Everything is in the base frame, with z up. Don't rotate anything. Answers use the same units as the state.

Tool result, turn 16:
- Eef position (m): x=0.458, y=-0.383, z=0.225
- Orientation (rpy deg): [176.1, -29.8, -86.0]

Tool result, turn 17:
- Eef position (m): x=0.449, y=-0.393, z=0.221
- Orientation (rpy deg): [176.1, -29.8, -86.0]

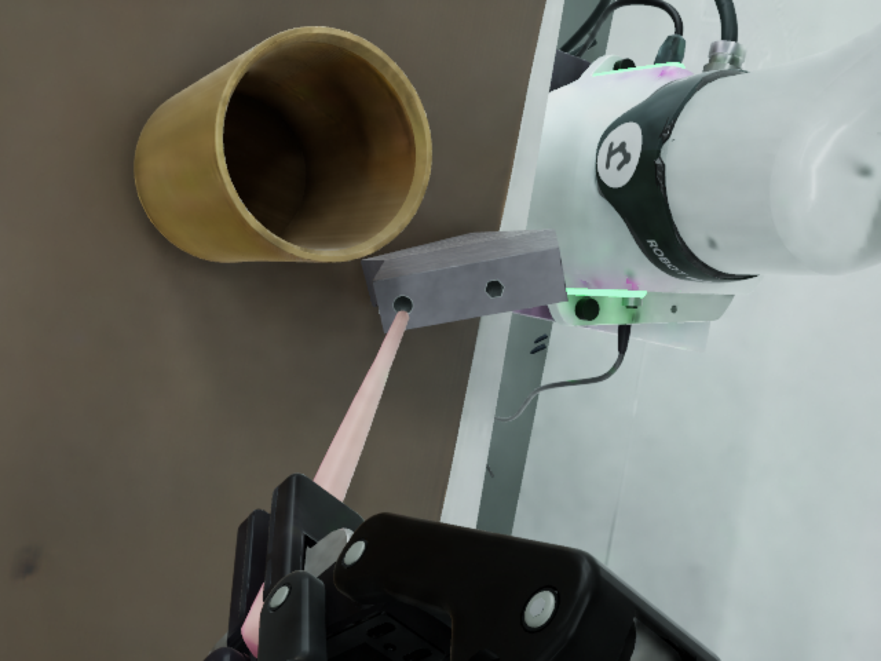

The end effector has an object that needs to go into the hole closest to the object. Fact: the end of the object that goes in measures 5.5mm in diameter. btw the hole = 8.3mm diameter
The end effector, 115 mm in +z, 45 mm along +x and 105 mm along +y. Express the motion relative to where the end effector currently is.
x=0.045, y=0.105, z=0.115
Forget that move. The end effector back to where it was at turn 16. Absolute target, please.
x=0.458, y=-0.383, z=0.225
